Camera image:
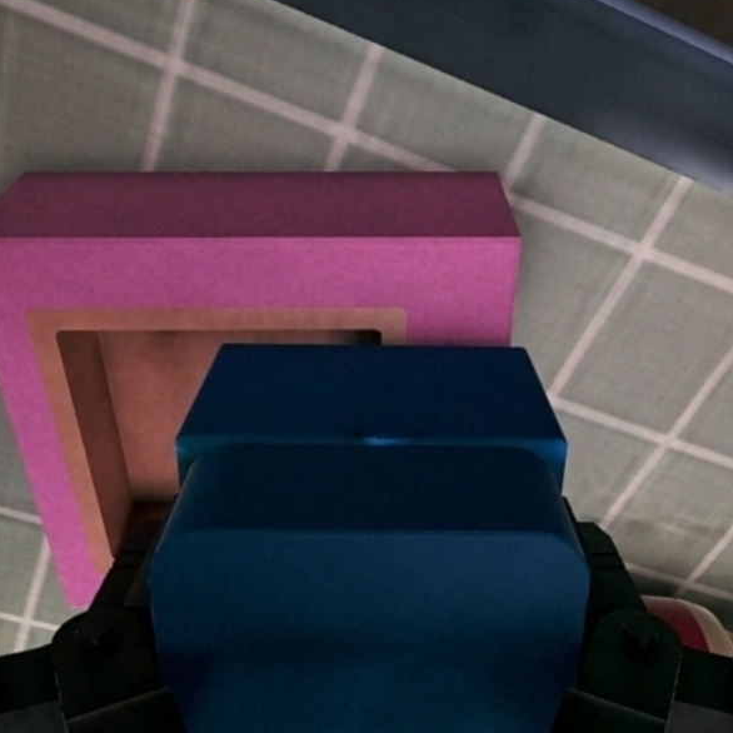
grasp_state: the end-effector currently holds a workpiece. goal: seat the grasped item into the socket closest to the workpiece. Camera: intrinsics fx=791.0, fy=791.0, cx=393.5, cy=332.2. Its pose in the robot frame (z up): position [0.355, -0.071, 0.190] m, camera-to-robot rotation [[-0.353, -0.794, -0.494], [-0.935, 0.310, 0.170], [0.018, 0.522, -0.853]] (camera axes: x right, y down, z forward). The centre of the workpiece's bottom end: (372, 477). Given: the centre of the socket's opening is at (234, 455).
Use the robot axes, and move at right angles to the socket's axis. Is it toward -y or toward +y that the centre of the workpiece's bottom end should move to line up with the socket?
+y
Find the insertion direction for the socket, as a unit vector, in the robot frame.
[0.00, 0.00, -1.00]
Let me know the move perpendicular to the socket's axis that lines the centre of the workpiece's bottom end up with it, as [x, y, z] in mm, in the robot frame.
[12.0, 28.4, 0.0]
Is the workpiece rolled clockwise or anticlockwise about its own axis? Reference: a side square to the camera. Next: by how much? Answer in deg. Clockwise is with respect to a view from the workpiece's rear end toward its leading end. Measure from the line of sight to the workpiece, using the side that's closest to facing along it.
0°
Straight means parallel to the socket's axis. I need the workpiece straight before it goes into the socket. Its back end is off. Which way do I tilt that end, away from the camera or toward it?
Away from the camera.
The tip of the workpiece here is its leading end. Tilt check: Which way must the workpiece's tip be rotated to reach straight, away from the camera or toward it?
The tip must be rotated 10° toward the camera.
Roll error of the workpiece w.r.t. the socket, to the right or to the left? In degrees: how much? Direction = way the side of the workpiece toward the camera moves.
Right, 1°
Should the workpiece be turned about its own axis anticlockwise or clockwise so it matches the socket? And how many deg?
Anticlockwise, 1°
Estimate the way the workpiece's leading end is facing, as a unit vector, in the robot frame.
[-0.16, 0.06, -0.99]
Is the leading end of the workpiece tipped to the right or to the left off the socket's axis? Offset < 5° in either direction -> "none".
none
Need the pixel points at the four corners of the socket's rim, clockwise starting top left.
(54, 330), (381, 329), (382, 558), (112, 560)
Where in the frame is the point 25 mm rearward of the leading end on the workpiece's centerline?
(371, 548)
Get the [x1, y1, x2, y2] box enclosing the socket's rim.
[54, 329, 382, 560]
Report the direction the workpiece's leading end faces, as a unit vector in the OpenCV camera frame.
[-0.02, -0.37, 0.93]
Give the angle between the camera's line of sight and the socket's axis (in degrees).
41°
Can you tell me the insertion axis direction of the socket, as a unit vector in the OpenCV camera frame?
[-0.02, -0.52, 0.85]
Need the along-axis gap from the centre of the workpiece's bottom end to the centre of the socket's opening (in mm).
6 mm
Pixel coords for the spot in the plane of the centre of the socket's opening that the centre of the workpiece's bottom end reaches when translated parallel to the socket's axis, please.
(372, 458)
